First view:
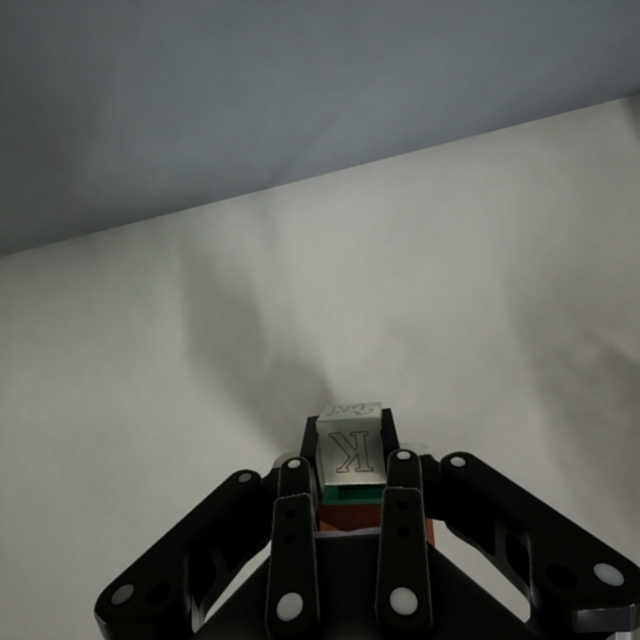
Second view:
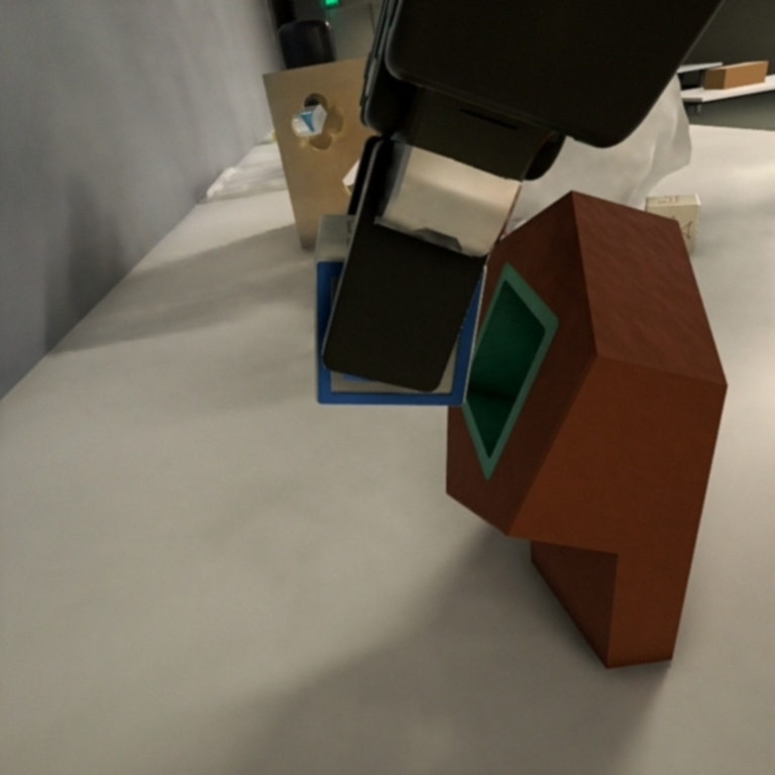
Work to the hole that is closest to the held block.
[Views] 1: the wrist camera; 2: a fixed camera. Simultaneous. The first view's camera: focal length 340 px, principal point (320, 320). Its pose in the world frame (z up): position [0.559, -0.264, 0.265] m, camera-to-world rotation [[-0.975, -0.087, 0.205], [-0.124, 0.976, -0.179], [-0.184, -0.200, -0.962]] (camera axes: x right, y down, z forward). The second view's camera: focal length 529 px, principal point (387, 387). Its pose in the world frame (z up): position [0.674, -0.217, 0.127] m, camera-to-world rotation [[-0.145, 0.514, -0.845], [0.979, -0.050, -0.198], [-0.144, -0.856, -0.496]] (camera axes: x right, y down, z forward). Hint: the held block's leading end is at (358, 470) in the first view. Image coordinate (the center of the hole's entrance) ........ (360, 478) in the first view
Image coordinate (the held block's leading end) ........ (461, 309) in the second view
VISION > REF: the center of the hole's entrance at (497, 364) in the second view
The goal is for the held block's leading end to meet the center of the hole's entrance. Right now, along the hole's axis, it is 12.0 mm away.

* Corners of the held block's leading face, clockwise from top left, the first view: (333, 459), (389, 457), (388, 484), (322, 486)
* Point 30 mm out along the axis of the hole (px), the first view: (353, 427)
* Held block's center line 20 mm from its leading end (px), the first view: (353, 430)
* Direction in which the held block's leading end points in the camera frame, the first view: [0.13, 0.99, -0.02]
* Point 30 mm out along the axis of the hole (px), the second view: (367, 336)
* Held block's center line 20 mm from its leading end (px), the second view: (366, 306)
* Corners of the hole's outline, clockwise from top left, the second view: (504, 277), (546, 330), (489, 461), (462, 388)
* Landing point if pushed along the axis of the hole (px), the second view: (513, 321)
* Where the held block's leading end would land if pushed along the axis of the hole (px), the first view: (361, 491)
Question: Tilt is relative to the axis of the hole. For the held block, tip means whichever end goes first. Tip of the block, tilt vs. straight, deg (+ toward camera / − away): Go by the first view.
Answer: 12°
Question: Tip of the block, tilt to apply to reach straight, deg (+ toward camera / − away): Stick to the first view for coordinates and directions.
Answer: -12°
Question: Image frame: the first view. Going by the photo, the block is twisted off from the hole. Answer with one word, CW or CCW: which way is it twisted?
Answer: CW
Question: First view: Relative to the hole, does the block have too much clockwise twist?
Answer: Yes.
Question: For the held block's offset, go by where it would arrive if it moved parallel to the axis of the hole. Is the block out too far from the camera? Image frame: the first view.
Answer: No
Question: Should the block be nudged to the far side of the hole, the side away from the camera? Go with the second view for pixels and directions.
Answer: Yes
